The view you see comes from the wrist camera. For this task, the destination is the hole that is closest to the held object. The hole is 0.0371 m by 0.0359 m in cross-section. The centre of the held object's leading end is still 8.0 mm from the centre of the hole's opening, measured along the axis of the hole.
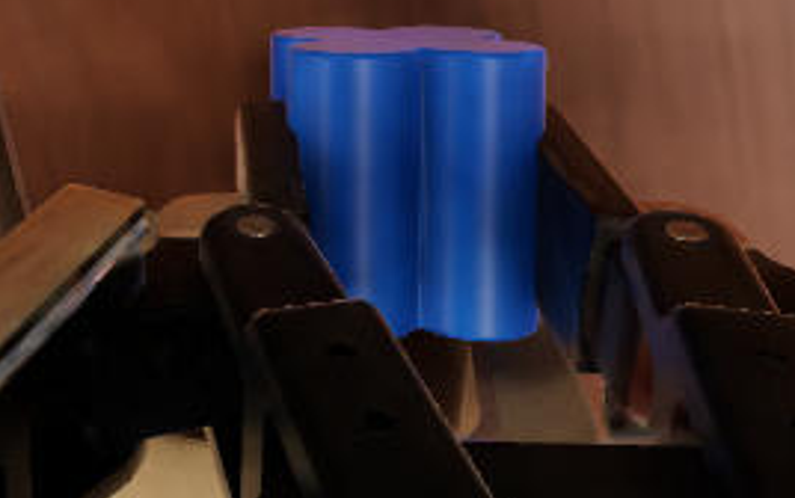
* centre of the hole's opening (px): x=347, y=359
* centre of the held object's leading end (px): x=395, y=299
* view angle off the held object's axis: 71°
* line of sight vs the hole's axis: 60°
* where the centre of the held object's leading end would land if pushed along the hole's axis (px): x=390, y=347
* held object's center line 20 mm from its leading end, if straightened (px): x=410, y=176

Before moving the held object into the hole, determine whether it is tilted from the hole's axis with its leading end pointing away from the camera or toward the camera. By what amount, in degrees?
8° toward

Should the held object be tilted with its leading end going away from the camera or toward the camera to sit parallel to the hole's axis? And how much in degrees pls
8° away

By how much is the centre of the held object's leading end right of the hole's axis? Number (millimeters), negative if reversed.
6

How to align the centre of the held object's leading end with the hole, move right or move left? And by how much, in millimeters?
6 mm left

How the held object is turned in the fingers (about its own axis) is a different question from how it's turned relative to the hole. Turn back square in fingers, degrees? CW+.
+5°

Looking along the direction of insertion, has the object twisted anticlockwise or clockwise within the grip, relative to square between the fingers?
anticlockwise

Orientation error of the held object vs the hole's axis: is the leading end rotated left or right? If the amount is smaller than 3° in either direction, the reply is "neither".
right

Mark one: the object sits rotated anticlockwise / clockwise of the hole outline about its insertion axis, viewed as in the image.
anticlockwise

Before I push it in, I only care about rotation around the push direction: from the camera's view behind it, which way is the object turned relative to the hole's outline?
Counterclockwise

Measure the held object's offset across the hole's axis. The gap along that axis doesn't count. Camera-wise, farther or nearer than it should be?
Farther

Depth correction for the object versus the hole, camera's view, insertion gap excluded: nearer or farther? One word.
nearer

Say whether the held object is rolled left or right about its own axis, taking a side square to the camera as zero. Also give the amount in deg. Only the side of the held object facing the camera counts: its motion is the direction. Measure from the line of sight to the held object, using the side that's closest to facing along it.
16° right
